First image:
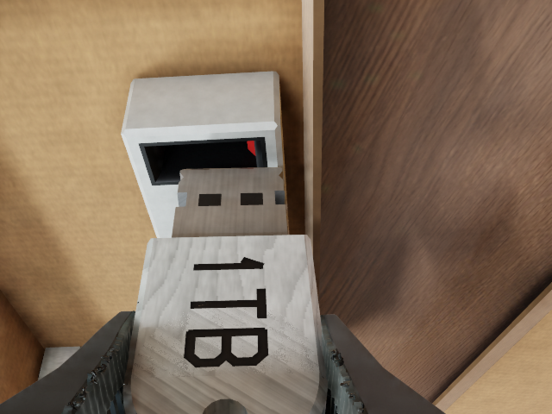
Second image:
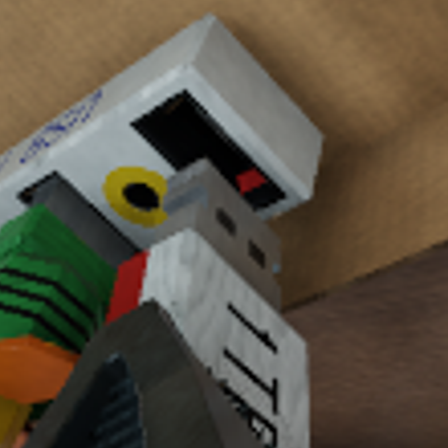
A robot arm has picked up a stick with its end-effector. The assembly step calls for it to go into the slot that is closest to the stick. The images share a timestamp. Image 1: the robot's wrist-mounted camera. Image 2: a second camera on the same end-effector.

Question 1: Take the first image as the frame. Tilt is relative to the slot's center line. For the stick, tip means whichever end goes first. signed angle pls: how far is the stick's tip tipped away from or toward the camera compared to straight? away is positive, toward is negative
+11°
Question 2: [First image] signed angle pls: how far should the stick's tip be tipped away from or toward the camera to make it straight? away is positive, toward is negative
-11°
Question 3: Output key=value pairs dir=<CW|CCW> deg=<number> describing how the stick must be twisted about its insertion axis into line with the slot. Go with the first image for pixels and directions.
dir=CCW deg=4
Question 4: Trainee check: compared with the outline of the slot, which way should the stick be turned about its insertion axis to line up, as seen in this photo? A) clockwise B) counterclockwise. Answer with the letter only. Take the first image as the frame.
B
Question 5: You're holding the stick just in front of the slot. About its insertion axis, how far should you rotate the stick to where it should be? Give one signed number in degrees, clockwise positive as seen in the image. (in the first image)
-4°
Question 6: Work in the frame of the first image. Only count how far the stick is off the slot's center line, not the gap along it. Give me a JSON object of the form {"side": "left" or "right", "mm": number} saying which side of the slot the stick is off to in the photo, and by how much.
{"side": "right", "mm": 9}
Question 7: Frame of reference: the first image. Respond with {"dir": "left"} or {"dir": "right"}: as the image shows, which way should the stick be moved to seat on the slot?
{"dir": "left"}
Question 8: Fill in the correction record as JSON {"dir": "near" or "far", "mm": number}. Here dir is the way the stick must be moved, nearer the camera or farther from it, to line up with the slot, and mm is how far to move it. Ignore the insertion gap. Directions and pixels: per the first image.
{"dir": "far", "mm": 2}
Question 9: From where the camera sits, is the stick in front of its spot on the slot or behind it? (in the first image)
in front
